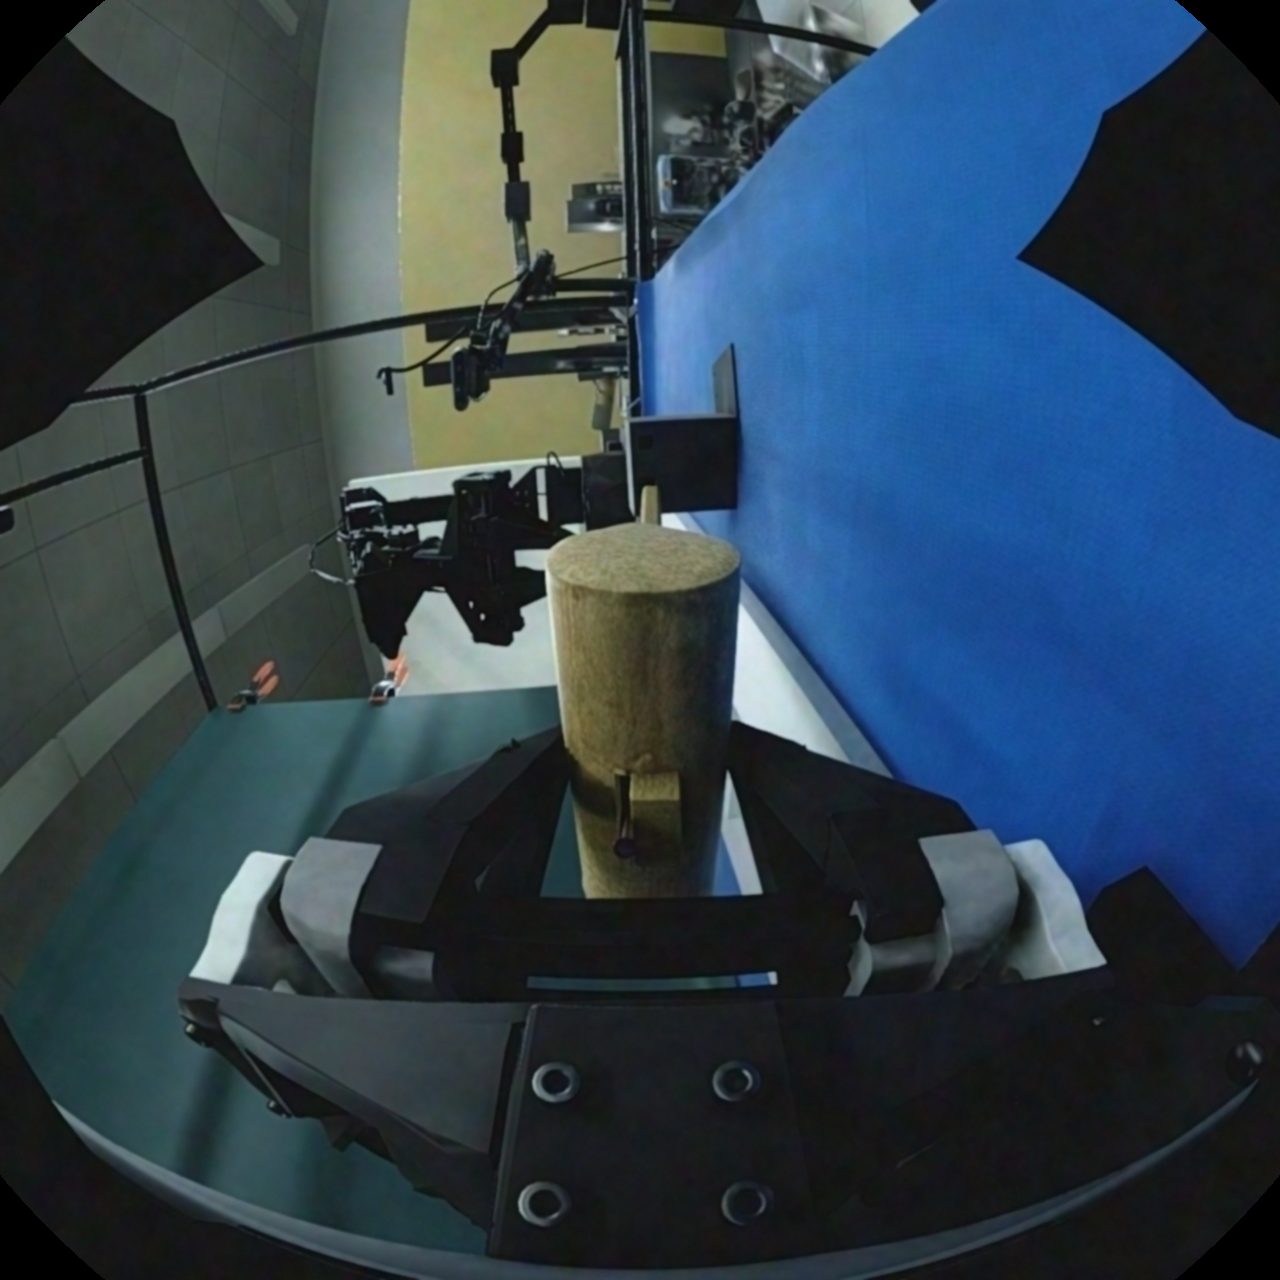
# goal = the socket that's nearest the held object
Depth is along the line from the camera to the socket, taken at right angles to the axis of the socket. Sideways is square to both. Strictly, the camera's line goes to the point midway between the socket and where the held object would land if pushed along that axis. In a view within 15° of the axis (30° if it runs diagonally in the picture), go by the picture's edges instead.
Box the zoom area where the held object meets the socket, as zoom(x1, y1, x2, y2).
zoom(620, 450, 720, 550)
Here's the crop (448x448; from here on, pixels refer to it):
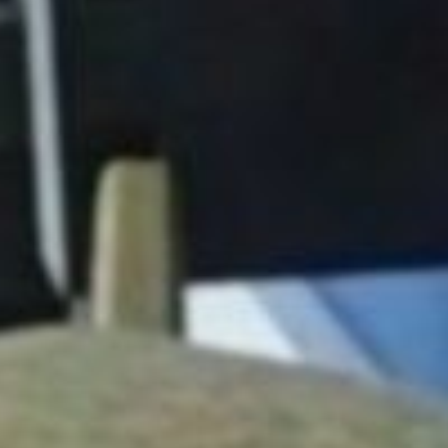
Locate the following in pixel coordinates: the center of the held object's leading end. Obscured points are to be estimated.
[144, 210]
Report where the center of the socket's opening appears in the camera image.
[125, 177]
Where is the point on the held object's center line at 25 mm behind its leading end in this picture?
[144, 251]
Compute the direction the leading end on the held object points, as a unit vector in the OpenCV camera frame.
[0.02, -0.48, 0.88]
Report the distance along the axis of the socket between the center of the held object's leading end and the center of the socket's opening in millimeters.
Can't tell exactly from this far: probably 9 to 53 mm. A closer look would settle it.
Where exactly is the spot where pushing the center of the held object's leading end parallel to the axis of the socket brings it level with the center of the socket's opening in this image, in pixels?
[126, 181]
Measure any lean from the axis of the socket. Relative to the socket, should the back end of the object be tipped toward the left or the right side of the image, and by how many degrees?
Toward the right side, 7 degrees
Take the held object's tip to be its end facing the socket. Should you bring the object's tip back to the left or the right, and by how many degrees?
The left, 7°
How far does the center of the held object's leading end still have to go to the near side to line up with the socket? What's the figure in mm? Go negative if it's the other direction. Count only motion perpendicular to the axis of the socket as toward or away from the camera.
+0.8
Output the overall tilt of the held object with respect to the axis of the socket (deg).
8
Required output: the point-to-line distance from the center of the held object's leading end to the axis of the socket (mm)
0.8
